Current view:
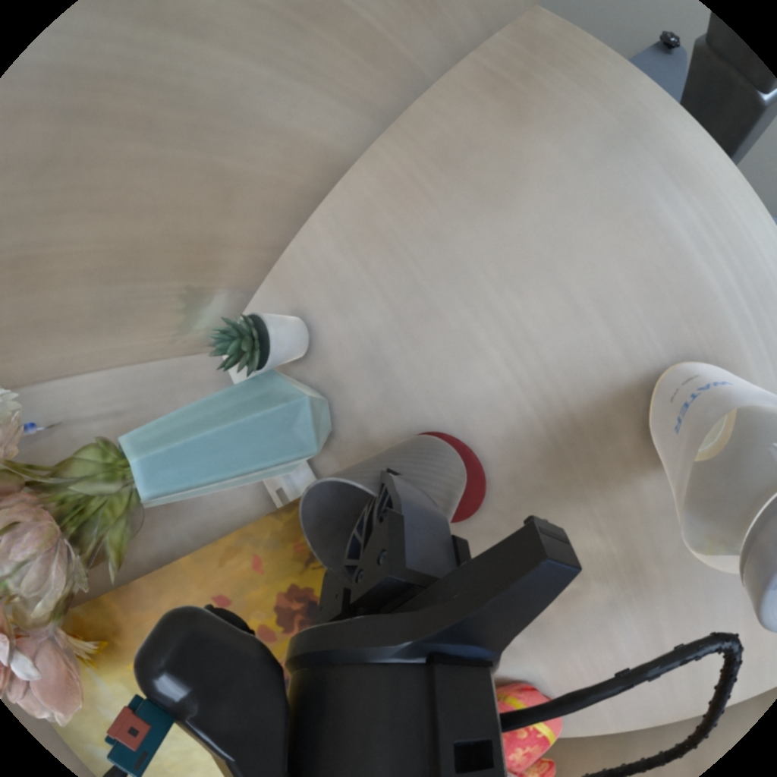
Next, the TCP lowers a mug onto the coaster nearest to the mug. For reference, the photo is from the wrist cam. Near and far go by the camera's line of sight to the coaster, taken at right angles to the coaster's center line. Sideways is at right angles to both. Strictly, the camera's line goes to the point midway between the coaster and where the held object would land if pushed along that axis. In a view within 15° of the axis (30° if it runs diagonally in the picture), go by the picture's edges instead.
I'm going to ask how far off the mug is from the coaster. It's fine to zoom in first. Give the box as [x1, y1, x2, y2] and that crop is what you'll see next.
[310, 370, 570, 630]
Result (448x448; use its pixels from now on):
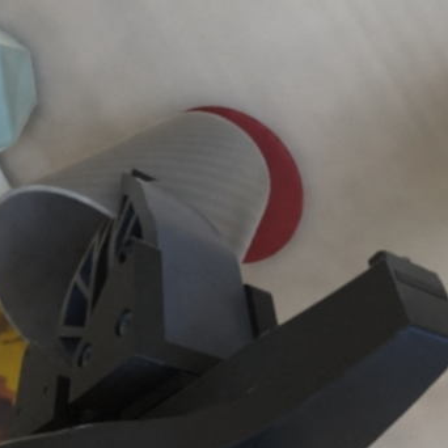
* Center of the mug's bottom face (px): (206, 173)
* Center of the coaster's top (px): (219, 190)
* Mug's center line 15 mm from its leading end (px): (192, 187)
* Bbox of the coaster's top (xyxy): [146, 107, 302, 264]
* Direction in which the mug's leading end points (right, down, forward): [0.51, -0.23, 0.83]
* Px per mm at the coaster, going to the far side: 1.6
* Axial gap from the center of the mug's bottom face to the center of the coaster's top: 21 mm
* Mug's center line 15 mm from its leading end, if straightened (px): (191, 186)
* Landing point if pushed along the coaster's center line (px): (225, 157)
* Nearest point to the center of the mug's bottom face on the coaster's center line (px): (200, 207)
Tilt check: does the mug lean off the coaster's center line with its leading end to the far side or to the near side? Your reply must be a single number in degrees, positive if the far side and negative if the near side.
0.4
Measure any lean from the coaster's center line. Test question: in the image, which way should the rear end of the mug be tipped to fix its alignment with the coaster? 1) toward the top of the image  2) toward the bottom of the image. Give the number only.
1
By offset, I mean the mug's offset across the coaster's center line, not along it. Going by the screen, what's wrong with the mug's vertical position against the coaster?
It's high
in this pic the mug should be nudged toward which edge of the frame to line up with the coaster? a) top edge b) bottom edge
b
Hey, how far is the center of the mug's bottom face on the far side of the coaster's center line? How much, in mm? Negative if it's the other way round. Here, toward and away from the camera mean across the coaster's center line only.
-16
